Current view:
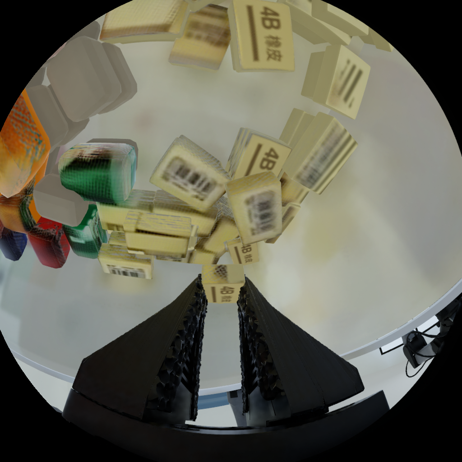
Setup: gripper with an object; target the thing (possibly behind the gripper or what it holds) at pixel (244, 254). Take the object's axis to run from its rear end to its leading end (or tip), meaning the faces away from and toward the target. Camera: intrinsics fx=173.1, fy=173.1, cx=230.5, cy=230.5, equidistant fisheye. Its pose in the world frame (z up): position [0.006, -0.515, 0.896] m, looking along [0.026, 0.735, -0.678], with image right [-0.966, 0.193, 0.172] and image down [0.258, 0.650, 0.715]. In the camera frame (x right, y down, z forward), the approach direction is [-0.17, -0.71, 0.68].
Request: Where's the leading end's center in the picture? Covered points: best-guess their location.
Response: (222, 277)

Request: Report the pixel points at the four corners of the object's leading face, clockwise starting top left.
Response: (201, 263), (243, 262), (238, 287), (206, 288)

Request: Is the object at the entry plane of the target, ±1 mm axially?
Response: no

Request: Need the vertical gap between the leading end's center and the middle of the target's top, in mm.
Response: 13.9 mm

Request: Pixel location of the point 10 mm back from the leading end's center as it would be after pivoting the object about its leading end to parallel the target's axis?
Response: (225, 293)

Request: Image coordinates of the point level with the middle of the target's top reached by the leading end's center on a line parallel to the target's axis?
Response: (219, 258)

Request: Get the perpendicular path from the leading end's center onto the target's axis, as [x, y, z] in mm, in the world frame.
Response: [-16.1, 3.4, 0.0]

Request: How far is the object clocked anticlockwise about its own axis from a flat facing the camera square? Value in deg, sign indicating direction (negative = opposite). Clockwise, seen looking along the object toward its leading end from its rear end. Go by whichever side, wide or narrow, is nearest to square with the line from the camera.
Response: -1.4

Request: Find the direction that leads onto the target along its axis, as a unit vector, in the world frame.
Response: [0.00, 0.00, -1.00]

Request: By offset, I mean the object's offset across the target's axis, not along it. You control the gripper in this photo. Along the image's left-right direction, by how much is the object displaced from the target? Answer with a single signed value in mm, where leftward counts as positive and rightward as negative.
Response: +16.3 mm

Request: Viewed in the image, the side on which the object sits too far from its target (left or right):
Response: Left

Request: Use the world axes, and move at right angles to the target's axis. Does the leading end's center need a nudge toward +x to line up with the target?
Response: no

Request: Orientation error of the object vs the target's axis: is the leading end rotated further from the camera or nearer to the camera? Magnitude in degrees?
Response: nearer, 1.1°

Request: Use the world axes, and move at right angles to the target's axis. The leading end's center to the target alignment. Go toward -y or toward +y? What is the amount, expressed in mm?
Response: +y, 3.4 mm

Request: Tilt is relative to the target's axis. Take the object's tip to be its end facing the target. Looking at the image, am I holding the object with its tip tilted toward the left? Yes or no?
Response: No

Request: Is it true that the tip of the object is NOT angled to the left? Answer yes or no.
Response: yes

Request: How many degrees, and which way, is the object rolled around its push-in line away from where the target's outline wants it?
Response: 14.0° clockwise.

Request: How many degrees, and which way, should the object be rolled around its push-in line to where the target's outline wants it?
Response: 14.0° counterclockwise.

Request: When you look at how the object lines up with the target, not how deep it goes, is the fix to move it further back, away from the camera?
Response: Yes
